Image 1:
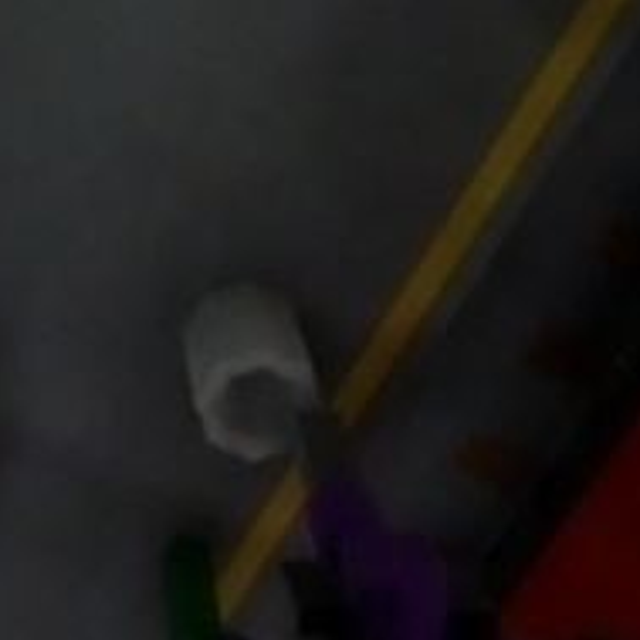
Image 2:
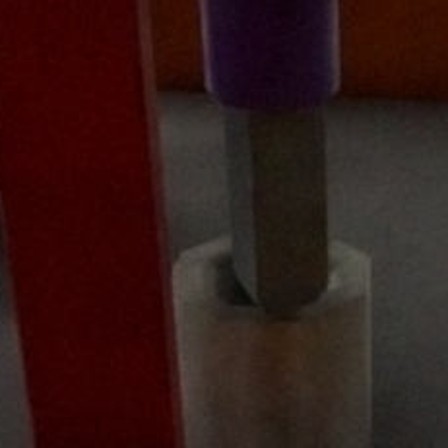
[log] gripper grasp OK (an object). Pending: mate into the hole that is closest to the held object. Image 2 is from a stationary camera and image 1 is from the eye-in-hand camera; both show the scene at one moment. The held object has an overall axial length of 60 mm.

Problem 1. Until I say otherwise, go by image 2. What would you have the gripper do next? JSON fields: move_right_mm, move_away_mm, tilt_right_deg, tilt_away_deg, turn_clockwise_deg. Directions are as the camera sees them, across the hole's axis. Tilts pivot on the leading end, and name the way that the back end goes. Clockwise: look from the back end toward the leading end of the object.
{"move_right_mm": -1.1, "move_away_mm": 9.6, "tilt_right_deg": 0, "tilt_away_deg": 0, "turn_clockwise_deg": 0}
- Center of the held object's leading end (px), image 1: [313, 421]
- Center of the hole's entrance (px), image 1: [259, 405]
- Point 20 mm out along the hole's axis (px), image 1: [277, 477]
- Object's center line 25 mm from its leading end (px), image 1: [342, 515]
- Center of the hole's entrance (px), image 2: [270, 271]
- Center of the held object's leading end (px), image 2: [282, 299]
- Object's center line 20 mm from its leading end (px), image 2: [274, 128]
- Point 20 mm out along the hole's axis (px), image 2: [263, 109]
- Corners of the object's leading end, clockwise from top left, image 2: [240, 292], [300, 279], [323, 306], [263, 320]
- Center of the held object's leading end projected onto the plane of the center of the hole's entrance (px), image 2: [282, 313]
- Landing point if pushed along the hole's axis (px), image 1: [311, 415]
